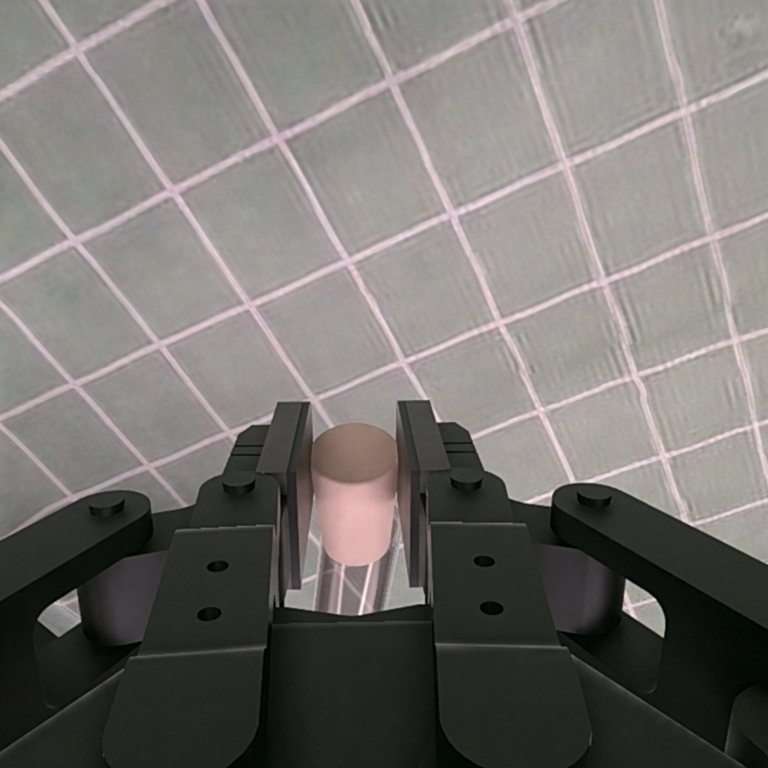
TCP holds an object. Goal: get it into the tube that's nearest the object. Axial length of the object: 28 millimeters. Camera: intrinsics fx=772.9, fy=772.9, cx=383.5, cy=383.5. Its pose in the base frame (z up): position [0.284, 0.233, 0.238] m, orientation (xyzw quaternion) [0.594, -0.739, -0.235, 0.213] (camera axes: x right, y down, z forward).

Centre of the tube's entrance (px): (363, 518)
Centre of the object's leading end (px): (356, 540)
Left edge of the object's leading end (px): (322, 537)
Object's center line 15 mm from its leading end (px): (355, 494)
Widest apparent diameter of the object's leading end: 68 px
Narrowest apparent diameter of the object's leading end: 53 px
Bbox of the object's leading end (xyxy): [322, 514, 390, 568]
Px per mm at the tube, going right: 4.2
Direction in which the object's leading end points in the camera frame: [-0.01, 0.78, 0.62]
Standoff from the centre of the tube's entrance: 1.2 mm
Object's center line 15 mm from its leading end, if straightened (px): (363, 494)
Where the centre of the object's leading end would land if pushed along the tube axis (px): (355, 543)
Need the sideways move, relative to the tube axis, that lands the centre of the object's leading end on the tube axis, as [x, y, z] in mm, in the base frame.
[-0.5, -1.8, -7.8]
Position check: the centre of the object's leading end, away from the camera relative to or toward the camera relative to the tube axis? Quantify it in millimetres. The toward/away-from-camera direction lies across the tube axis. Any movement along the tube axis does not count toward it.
8.0 mm toward
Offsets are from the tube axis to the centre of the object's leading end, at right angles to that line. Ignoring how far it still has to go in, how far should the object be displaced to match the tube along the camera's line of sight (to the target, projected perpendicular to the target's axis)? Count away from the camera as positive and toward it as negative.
+8.0 mm
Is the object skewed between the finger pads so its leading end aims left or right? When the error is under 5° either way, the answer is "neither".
neither
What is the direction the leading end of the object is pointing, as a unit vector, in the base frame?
[-0.98, 0.21, -0.03]
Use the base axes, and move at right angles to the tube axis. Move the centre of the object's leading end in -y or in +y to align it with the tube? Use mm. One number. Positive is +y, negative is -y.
-1.8
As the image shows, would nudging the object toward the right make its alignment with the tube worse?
No
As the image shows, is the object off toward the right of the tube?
No
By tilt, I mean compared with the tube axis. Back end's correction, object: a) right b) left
a
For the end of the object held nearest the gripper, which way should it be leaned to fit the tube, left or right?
right
